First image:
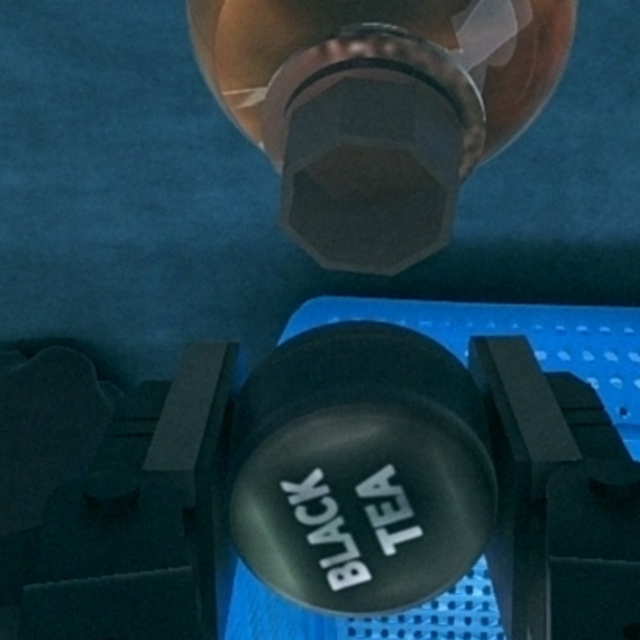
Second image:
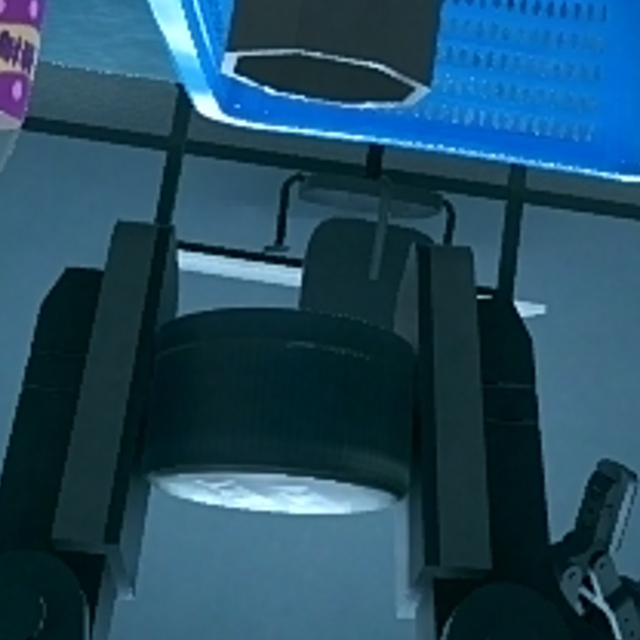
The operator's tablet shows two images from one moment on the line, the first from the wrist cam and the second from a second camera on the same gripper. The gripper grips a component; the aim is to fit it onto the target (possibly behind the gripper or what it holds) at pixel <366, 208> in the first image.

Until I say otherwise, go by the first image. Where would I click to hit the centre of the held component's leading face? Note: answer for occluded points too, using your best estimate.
[359, 430]
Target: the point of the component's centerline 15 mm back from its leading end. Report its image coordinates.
[362, 510]
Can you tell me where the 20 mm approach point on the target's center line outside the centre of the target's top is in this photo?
[359, 315]
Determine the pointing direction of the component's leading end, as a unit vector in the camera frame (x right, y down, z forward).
[-0.04, -0.40, 0.91]
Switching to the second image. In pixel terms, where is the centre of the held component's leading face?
[285, 346]
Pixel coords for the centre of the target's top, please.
[322, 80]
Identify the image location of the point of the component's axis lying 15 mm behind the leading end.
[275, 481]
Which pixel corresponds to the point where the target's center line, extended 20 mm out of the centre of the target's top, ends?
[295, 256]
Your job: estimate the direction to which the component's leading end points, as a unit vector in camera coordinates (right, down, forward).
[0.07, -0.88, 0.47]
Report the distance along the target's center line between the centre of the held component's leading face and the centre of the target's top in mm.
29.6 mm
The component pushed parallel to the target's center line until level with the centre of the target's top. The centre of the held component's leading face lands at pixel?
[322, 98]
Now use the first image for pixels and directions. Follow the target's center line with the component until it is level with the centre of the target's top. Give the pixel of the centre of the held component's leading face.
[370, 261]
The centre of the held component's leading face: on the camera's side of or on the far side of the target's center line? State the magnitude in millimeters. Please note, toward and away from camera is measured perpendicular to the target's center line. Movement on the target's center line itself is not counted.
Far side, 9.4 mm
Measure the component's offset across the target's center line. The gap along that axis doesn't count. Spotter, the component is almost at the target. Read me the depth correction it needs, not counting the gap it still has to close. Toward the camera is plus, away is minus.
+9.4 mm
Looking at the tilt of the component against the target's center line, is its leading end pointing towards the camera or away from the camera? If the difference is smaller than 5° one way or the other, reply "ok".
Away
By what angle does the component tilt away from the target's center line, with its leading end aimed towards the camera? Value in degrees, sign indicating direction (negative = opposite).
-16
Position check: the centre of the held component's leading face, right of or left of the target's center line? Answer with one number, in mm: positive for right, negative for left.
+0.9
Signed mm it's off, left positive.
-0.9 mm
